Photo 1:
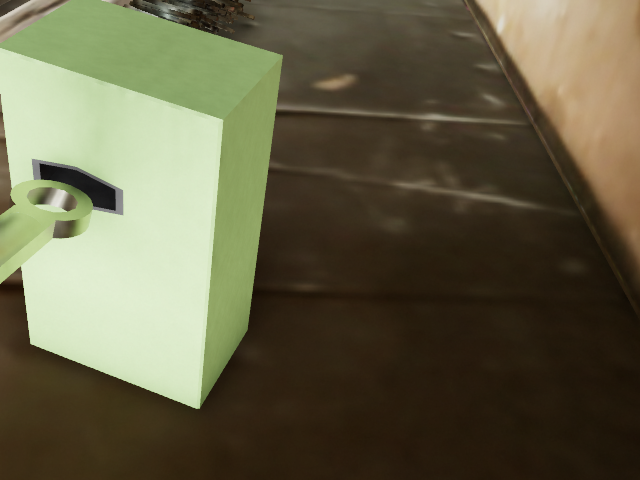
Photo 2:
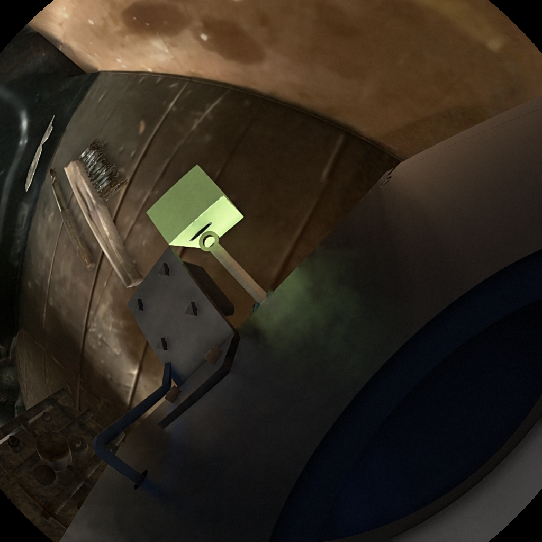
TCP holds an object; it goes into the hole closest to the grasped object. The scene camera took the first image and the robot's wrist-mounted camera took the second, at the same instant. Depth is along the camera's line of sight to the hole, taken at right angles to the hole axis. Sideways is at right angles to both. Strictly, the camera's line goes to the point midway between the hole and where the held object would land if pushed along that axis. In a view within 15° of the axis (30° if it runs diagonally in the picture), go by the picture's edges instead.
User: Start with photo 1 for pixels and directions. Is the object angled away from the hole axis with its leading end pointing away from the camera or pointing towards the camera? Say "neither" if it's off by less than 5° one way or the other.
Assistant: away
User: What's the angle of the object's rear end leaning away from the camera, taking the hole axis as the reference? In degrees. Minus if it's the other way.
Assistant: -14
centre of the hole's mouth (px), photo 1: [77, 187]
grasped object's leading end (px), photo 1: [69, 194]
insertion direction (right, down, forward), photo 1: [0.33, -0.57, 0.75]
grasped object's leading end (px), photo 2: [203, 235]
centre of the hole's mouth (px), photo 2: [200, 231]
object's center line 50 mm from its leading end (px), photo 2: [244, 278]
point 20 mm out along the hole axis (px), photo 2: [215, 250]
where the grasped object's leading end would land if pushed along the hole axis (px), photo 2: [200, 231]
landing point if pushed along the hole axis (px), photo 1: [77, 185]
